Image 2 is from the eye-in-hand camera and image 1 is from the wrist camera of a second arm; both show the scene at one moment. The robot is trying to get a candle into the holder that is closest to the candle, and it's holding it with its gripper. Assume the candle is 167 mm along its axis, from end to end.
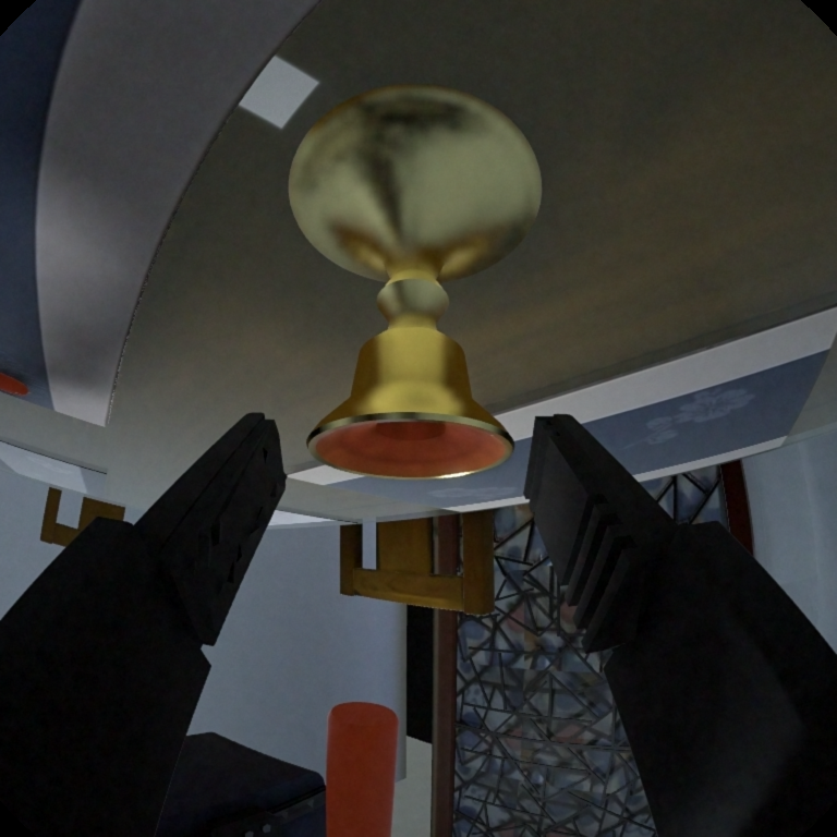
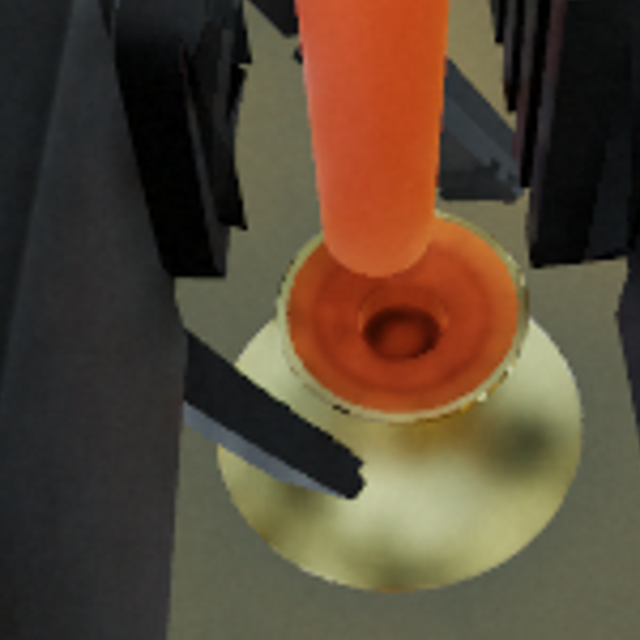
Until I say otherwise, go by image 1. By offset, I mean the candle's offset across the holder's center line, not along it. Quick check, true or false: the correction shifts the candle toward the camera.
True

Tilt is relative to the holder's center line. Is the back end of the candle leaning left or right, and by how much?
Left, 3°

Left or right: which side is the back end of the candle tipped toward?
Left

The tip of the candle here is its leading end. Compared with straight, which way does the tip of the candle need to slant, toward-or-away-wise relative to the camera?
Away from the camera

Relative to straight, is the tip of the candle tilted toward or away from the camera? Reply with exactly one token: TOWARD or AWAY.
TOWARD

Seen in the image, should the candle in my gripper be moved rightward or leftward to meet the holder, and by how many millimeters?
Rightward, 7 mm
